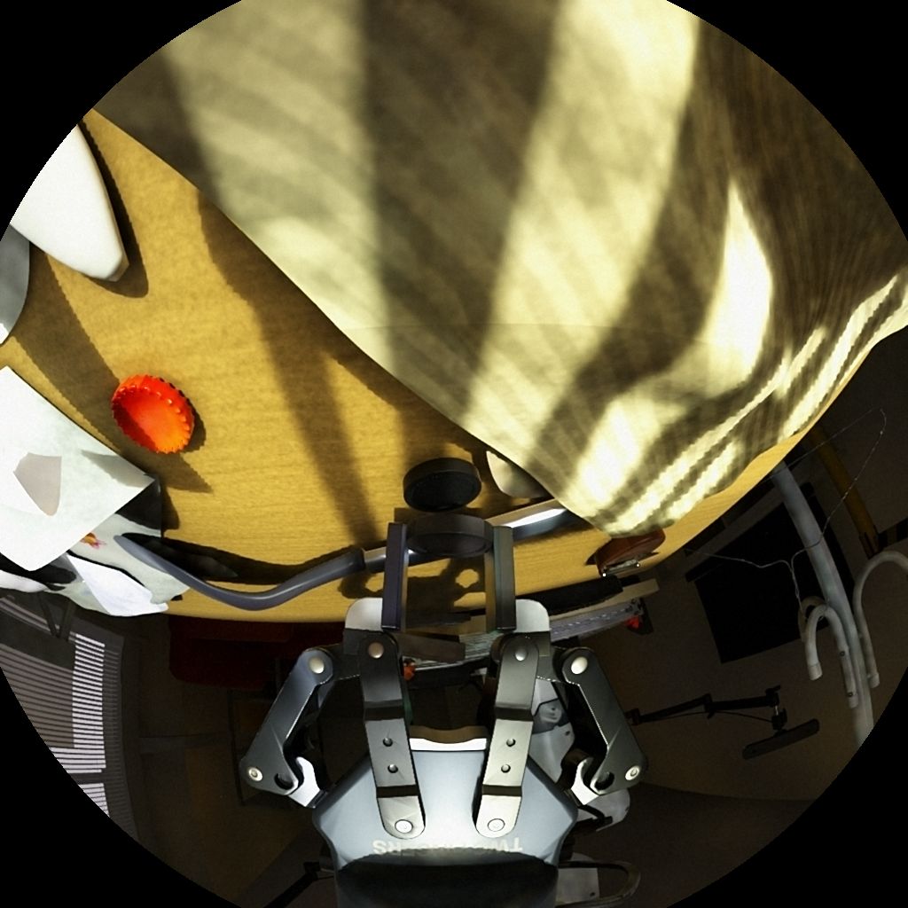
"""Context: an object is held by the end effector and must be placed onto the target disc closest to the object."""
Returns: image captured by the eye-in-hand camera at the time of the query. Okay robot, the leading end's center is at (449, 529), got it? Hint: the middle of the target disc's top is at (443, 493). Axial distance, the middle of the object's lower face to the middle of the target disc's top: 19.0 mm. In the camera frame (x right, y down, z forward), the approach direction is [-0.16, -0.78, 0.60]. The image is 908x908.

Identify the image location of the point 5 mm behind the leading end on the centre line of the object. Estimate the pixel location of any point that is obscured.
(449, 543)
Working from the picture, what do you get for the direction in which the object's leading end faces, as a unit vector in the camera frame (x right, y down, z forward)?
[0.01, -0.85, 0.53]
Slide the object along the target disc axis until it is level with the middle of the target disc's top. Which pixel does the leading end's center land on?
(442, 486)
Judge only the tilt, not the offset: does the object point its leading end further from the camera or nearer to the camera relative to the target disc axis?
Nearer
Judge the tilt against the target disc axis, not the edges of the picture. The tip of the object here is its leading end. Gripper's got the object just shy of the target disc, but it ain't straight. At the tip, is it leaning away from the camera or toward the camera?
Toward
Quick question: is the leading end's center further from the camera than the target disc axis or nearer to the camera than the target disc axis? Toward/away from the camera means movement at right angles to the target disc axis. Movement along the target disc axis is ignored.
Nearer
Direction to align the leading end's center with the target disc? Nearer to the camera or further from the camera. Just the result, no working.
Further
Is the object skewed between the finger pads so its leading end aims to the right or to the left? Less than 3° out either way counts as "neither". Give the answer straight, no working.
neither
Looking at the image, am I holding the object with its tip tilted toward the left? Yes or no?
No
